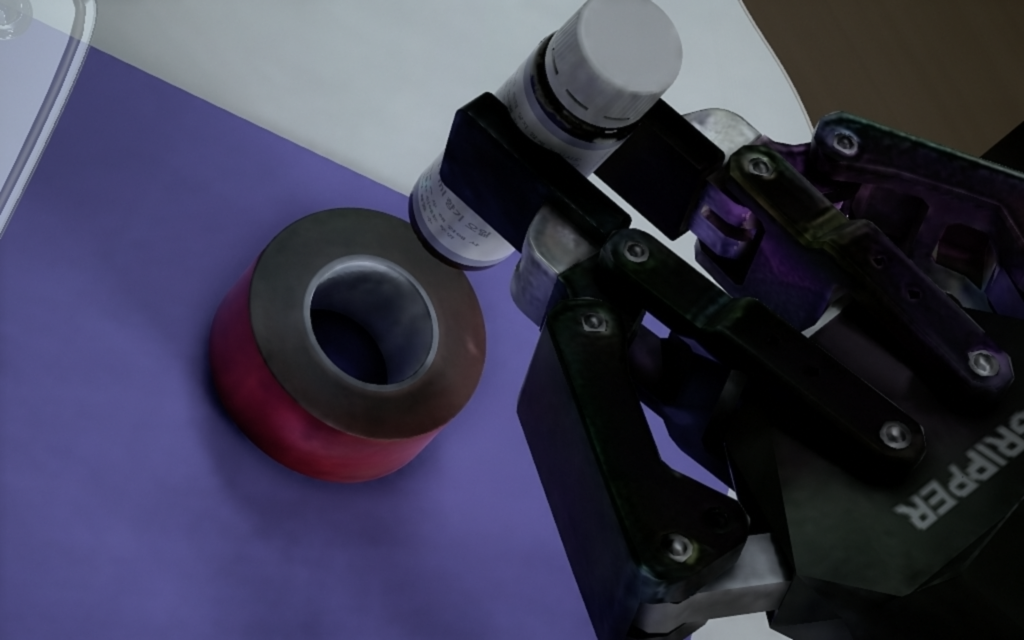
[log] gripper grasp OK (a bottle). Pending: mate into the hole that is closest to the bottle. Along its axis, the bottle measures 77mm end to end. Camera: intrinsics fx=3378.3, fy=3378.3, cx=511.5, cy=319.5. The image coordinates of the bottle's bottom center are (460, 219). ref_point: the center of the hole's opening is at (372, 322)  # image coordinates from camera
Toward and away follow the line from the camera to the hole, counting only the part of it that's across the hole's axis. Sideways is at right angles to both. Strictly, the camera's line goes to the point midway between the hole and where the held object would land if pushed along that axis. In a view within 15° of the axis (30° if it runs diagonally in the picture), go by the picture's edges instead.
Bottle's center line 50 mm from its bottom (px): (567, 107)
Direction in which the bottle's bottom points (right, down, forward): [-0.41, 0.39, 0.83]
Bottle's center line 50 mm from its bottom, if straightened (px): (567, 106)
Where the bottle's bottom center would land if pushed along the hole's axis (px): (396, 287)
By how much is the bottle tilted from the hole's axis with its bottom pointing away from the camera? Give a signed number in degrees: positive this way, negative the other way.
0
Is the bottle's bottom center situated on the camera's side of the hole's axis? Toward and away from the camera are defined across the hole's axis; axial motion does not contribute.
No
